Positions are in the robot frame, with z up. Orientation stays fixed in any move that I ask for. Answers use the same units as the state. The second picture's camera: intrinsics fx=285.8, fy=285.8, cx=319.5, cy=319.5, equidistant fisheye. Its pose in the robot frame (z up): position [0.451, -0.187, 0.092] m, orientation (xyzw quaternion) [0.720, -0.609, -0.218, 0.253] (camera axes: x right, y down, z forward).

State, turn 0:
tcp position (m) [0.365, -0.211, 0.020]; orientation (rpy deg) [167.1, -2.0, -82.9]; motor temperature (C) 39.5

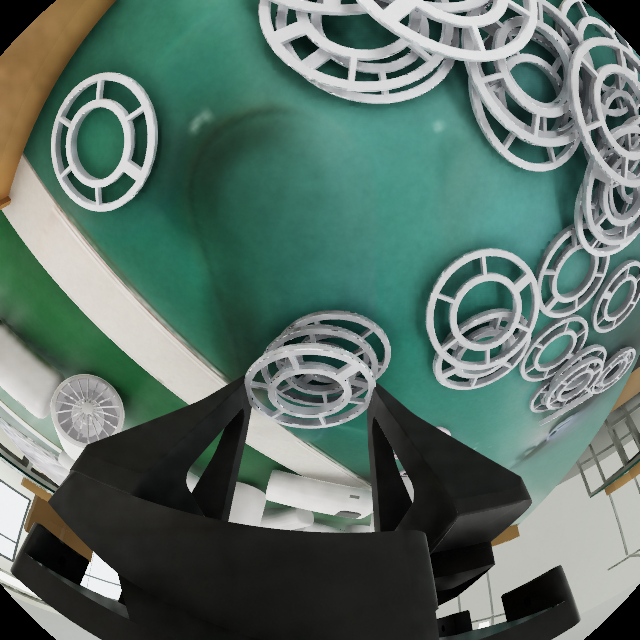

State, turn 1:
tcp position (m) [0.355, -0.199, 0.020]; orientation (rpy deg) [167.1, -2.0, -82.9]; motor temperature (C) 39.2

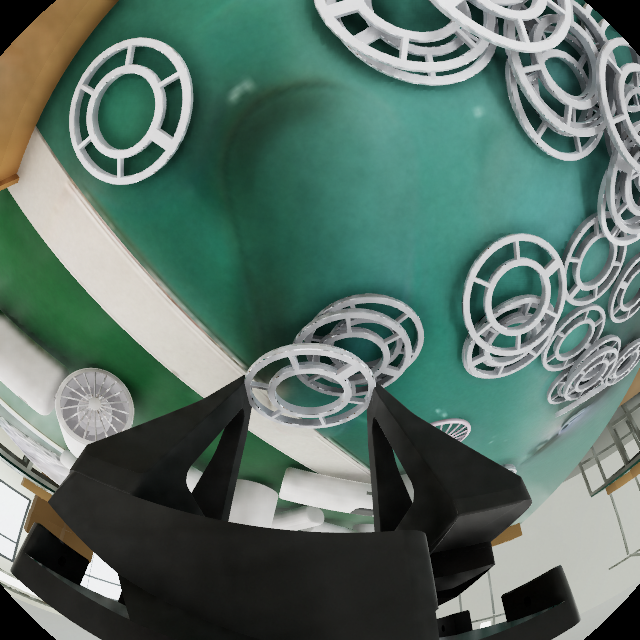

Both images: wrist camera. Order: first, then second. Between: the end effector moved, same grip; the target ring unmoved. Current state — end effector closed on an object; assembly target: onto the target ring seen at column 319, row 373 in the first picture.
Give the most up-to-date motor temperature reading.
39.2 C
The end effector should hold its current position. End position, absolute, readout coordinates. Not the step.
[0.355, -0.199, 0.020]
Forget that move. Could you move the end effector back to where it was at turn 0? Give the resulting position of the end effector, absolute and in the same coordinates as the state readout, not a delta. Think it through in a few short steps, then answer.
Now at [0.355, -0.199, 0.020]
Move by [0.010, -0.012, 0.000]
x: 0.355 + 0.010 = 0.365
y: -0.199 - 0.012 = -0.211
z: 0.020 + 0.000 = 0.020
Answer: [0.365, -0.211, 0.020]
